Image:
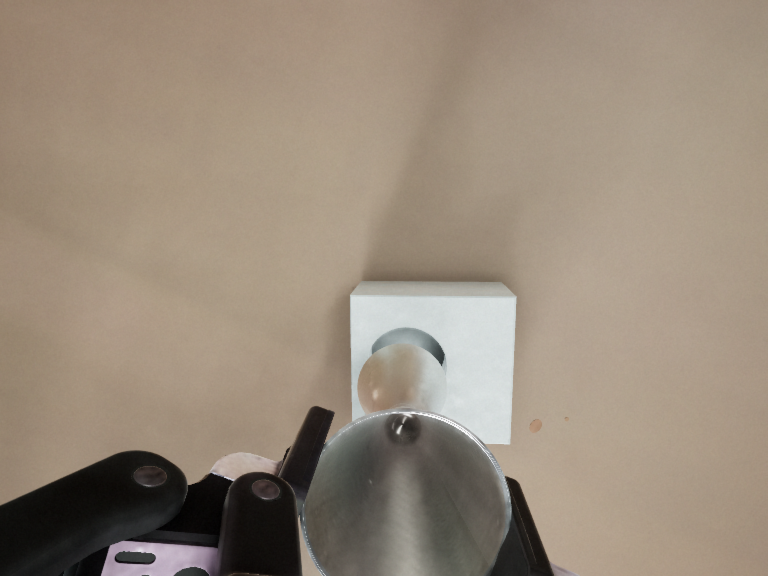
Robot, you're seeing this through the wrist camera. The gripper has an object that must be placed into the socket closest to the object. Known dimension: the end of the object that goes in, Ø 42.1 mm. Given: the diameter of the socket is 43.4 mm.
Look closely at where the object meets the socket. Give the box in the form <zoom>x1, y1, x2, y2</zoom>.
<zoom>150, 166, 560, 576</zoom>
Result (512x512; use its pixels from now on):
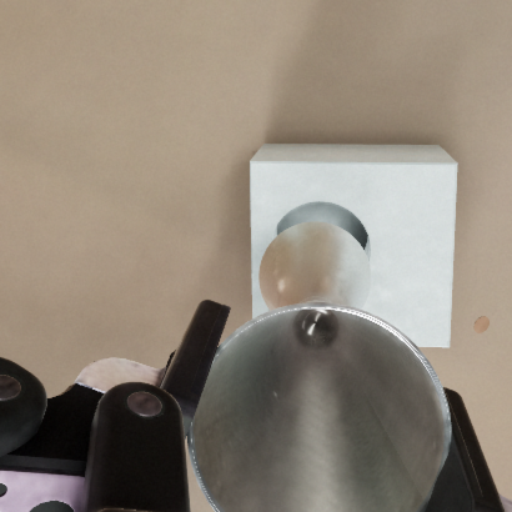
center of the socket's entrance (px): [320, 250]
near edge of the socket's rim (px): [325, 201]
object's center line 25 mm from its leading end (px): [315, 295]
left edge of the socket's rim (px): [270, 244]
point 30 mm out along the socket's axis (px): [317, 276]
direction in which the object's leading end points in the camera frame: [0.03, -0.03, 1.00]
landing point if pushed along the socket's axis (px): [318, 246]
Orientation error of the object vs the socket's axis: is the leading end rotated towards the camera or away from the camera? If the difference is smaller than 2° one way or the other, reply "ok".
away
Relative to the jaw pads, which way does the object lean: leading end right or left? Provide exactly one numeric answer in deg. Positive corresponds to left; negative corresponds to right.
-2
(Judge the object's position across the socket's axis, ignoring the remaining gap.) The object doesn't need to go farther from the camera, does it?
Yes, it does.
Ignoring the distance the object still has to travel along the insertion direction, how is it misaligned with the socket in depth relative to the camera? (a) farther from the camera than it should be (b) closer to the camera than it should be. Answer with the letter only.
b
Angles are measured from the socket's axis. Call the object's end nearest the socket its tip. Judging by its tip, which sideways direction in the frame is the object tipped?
Left
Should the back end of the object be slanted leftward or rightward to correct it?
It should be slanted leftward.
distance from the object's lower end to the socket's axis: 1.8 mm
